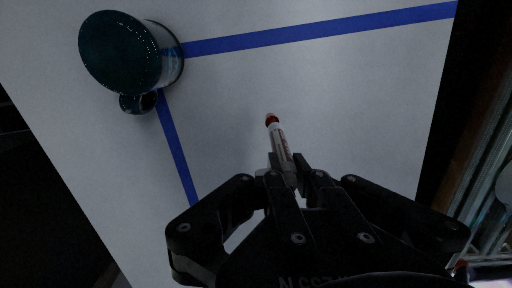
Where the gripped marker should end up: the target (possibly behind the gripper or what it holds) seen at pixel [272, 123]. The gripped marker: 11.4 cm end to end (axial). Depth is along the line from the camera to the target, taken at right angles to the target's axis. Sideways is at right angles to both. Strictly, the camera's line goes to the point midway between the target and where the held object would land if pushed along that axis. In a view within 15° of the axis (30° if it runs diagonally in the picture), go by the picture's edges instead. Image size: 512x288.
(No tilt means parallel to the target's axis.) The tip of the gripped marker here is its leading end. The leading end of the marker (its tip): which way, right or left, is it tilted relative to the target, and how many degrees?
Right, 3°
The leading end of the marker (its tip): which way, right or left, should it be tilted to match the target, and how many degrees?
Left, 3°
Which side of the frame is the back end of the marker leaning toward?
Left
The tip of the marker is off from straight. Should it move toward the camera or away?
away
